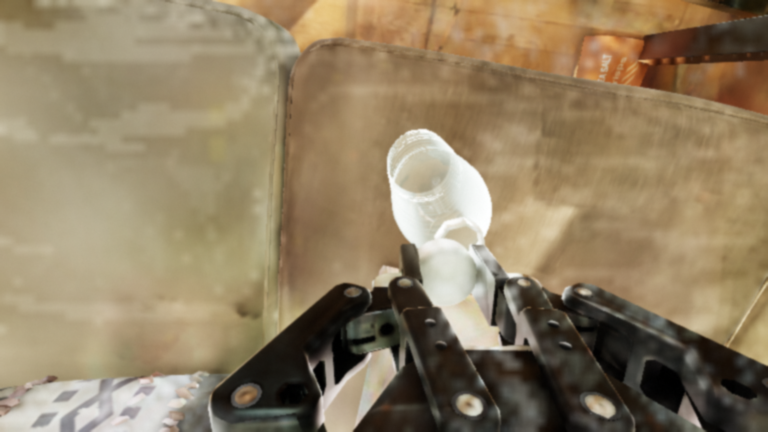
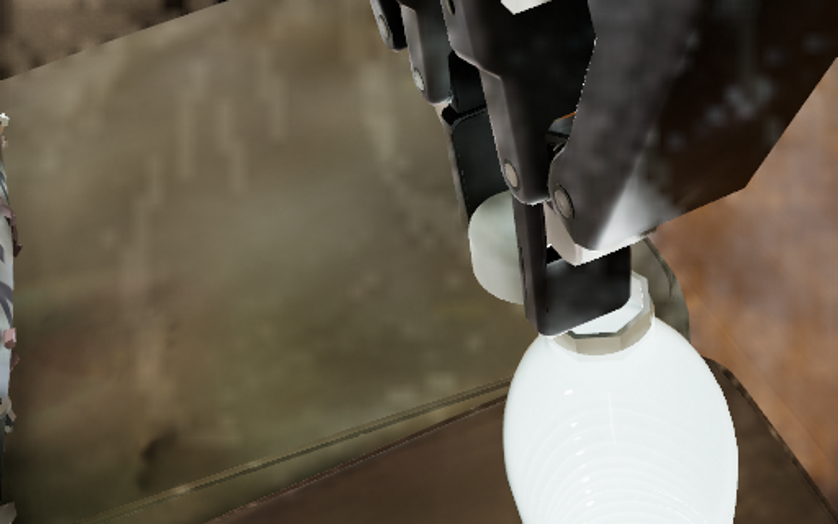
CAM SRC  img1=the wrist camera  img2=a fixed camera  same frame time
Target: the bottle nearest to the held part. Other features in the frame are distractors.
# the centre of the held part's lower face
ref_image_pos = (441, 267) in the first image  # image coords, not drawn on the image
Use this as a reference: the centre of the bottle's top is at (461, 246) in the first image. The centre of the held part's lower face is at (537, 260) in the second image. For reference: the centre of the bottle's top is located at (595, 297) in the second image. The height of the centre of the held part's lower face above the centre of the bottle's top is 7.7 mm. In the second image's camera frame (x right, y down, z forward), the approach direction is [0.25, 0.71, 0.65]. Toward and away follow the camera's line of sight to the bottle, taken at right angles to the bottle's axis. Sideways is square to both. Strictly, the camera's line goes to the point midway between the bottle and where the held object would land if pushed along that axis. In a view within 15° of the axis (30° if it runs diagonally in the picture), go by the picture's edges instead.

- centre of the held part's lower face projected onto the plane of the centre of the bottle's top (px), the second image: (542, 284)

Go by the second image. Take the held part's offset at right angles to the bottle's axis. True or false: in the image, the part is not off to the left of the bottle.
False

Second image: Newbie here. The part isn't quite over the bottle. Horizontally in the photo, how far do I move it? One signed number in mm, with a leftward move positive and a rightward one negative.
-11 mm
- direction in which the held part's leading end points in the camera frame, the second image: [0.14, 0.75, 0.64]
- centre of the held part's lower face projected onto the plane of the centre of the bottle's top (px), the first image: (438, 259)
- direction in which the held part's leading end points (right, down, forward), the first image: [-0.02, -0.26, 0.97]

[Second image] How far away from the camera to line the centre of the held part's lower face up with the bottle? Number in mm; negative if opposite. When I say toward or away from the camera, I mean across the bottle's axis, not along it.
-7

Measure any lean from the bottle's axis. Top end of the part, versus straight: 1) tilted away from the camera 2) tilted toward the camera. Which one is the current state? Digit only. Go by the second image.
1
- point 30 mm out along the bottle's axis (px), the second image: (580, 194)
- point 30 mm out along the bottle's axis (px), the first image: (477, 278)

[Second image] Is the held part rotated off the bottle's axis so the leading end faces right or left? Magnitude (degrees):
6 degrees left

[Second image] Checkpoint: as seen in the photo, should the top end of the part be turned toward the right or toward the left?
left
